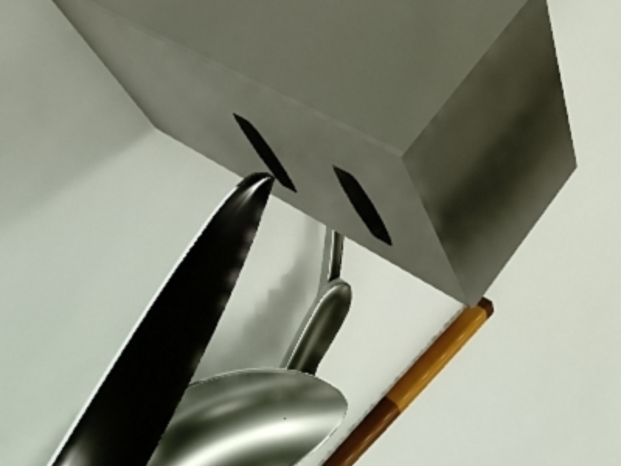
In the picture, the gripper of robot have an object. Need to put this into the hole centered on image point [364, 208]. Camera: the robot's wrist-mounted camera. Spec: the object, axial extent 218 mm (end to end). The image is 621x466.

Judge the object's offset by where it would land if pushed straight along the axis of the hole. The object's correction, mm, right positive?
15 mm
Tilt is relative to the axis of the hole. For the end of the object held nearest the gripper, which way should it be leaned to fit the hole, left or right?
left
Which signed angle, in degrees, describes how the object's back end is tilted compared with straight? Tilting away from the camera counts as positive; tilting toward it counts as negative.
-6.1°
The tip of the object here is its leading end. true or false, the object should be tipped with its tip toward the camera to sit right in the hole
true
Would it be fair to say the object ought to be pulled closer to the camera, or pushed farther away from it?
pushed
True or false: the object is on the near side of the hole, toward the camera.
True
